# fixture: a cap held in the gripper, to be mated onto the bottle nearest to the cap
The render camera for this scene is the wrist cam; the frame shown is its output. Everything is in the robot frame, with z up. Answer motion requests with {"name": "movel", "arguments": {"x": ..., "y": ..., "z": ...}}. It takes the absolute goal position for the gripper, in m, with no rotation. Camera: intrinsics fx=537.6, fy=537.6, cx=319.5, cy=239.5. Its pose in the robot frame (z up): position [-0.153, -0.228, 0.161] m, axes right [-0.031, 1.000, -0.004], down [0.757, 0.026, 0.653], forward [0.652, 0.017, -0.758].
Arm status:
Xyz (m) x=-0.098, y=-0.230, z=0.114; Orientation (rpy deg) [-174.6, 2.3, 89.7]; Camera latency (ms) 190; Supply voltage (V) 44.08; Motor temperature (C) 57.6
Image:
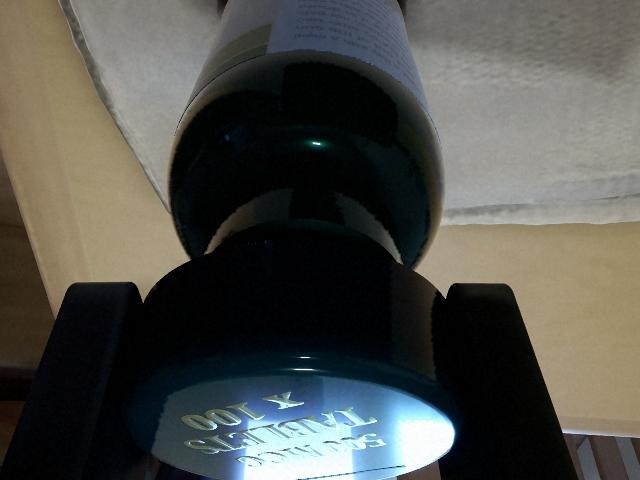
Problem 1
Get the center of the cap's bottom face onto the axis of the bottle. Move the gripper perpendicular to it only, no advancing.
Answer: {"name": "movel", "arguments": {"x": -0.096, "y": -0.230, "z": 0.114}}
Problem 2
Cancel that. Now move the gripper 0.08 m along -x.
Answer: {"name": "movel", "arguments": {"x": -0.178, "y": -0.230, "z": 0.114}}
